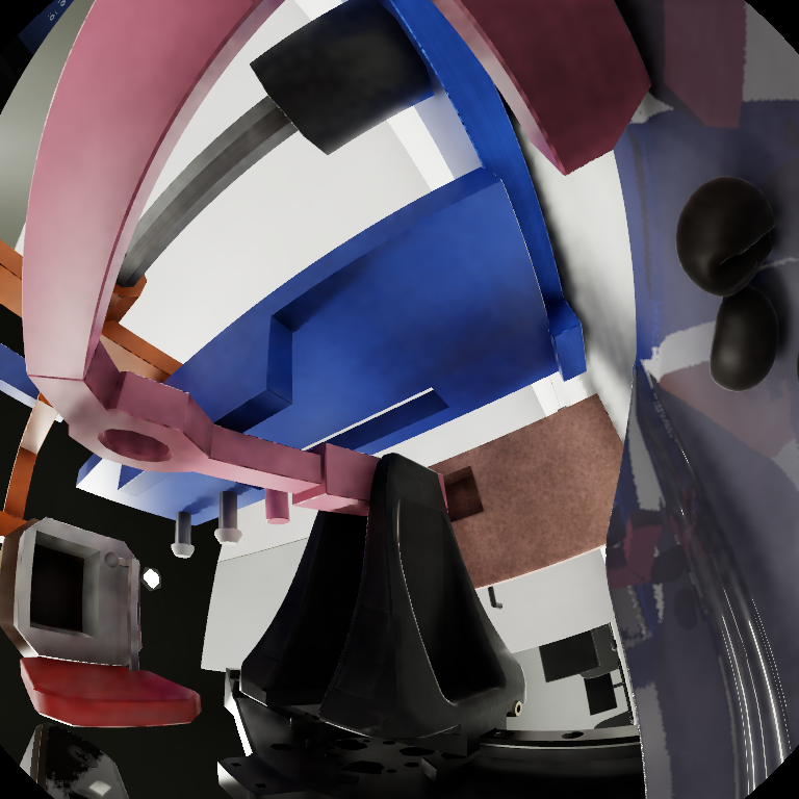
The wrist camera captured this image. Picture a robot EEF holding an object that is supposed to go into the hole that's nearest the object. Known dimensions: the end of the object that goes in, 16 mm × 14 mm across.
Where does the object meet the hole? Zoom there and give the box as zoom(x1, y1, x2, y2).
zoom(280, 330, 560, 610)
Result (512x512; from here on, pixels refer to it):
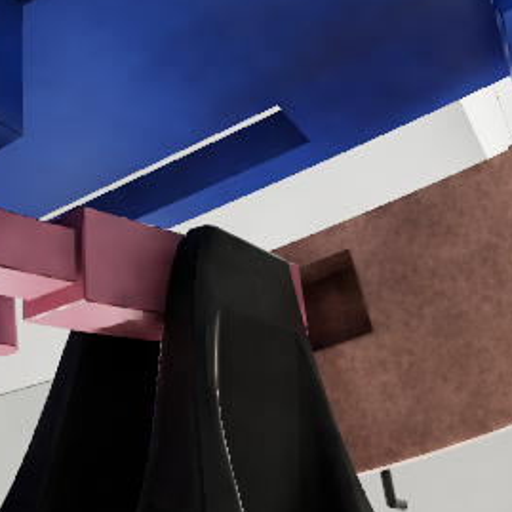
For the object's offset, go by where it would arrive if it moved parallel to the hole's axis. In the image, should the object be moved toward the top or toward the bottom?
Top
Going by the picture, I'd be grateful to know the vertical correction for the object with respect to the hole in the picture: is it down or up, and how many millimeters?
Up, 4.4 mm
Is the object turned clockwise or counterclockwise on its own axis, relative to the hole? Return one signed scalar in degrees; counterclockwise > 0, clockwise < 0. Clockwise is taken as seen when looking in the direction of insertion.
-7.0
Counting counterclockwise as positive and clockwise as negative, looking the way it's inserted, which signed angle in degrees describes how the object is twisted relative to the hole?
-7.0°
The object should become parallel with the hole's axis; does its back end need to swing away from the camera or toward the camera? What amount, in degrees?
toward, 9.9°
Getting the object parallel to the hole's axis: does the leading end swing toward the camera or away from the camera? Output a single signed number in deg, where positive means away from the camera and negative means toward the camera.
+9.9
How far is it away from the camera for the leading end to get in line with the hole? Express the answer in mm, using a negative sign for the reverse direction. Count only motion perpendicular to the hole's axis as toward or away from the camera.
-1.6
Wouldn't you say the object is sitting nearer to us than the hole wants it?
No
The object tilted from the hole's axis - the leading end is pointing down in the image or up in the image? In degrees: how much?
up, 9.5°
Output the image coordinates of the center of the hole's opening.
[315, 306]
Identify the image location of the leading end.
[271, 308]
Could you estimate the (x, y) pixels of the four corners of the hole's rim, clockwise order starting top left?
[261, 281], [349, 248], [373, 331], [280, 363]
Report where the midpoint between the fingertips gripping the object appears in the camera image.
[182, 266]
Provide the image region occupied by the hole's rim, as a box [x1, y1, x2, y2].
[261, 248, 373, 363]
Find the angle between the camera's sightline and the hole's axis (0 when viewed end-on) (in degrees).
23.8°
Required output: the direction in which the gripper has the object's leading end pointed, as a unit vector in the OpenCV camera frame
[0.67, 0.30, 0.68]
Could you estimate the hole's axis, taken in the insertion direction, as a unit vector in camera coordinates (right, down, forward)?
[0.48, 0.42, 0.77]
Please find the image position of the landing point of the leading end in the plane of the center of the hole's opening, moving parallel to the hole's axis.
[300, 321]
